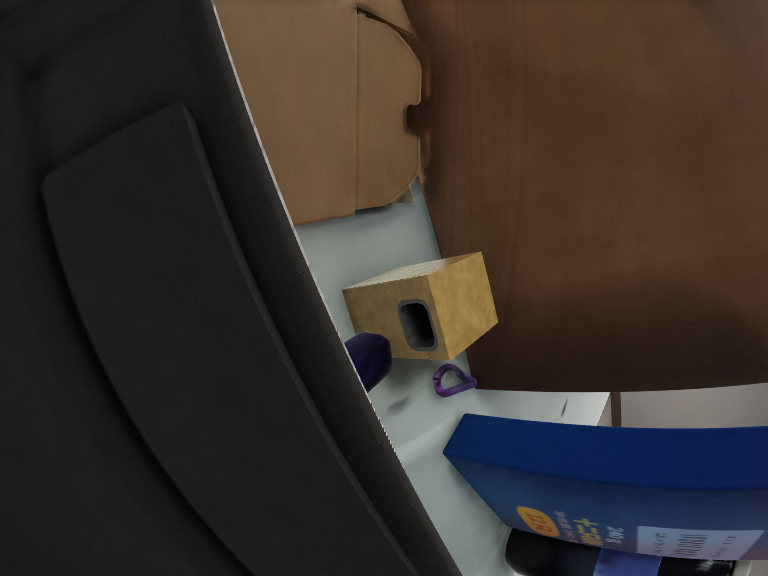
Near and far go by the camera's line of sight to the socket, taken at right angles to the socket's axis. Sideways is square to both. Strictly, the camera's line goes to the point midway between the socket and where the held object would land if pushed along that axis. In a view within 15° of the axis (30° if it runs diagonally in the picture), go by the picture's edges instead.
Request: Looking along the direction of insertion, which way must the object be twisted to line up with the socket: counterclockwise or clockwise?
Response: counterclockwise

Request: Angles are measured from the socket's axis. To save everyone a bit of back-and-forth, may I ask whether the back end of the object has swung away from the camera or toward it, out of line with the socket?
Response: Toward

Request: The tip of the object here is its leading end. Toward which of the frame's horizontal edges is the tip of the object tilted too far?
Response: Toward the top edge

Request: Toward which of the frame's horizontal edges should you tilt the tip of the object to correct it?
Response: Toward the bottom edge

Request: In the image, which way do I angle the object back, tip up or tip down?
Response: Tip down
